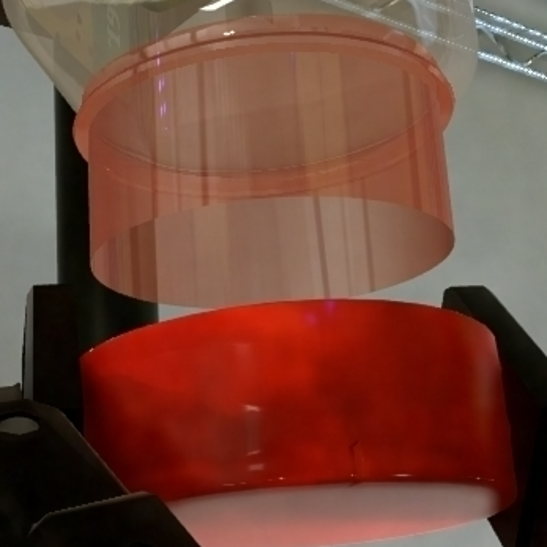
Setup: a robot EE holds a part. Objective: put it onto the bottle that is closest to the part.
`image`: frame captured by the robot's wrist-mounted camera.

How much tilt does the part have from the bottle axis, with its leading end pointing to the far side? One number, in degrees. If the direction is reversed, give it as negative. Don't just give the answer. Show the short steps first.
If it were straight, the part would be seen about 78° from end-on
It's seen about 74° from end-on
Its rear end leans 78 - 74 = 4° to the near side, so its leading end points to the far side
So: 4
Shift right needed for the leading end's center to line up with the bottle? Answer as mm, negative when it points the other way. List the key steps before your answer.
Leading end at [276, 369], bottle at [261, 134]
Gap along the axis ≈ 33.3 mm
Pushed straight on, it lands at [261, 134]
Its miss has a component of 0.2 px left
Scale that way ≈ 7.27 px/mm
Offset = 0.2 / 7.27 = 0.0 mm
So: 0.0
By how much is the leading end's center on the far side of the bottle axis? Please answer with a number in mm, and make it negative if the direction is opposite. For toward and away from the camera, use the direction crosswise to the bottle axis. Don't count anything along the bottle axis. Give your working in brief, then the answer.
Leading end at [276, 369], bottle at [261, 134]
Gap along the axis ≈ 33.3 mm
Pushed straight on, it lands at [261, 134]
Its miss has a component of 0.2 px to the near side
Scale that way ≈ 2.92 px/mm
Offset = 0.2 / 2.92 = 0.1 mm
So: -0.1
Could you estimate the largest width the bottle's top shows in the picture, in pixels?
381 px
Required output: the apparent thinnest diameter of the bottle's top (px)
155 px
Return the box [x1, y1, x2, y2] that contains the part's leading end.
[67, 297, 495, 420]
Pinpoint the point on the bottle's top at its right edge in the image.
[455, 118]
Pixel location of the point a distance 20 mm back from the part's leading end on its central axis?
[292, 522]
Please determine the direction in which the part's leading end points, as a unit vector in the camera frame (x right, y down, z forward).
[-0.05, -0.94, 0.33]
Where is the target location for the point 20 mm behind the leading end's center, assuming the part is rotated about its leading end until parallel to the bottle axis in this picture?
[287, 524]
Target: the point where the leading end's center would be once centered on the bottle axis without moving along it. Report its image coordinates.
[277, 369]
